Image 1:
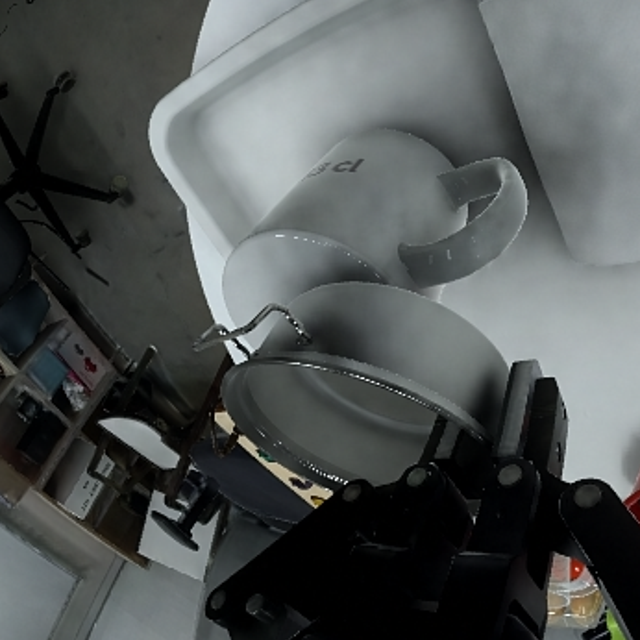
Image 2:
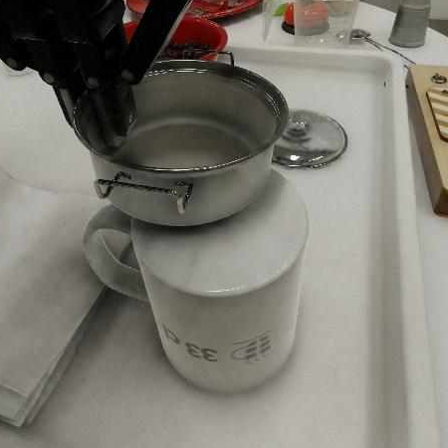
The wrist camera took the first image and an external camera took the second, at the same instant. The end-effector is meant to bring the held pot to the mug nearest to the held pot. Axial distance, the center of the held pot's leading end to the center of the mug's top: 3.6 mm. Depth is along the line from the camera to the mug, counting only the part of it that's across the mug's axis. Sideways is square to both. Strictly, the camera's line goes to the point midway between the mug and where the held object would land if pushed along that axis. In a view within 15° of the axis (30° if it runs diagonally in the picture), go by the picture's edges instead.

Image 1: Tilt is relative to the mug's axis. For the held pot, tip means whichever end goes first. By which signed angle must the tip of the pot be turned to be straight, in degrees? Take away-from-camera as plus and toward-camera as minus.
+5°

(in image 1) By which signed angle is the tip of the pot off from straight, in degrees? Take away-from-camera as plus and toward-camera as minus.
-5°
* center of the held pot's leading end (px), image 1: (394, 366)
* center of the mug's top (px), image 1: (313, 326)
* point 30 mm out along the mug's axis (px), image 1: (278, 386)
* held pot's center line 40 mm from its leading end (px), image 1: (357, 462)
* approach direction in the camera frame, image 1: [0.25, -0.68, 0.69]
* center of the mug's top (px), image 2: (217, 211)
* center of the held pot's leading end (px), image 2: (183, 165)
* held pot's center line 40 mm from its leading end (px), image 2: (181, 99)
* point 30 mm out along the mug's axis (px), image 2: (213, 163)
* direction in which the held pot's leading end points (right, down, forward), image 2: [0.00, 0.84, 0.55]
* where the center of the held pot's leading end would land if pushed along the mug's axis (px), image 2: (184, 170)
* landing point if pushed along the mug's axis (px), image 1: (397, 359)

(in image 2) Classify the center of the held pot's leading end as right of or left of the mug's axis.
left

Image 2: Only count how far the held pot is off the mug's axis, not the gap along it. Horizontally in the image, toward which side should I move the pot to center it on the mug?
The right.
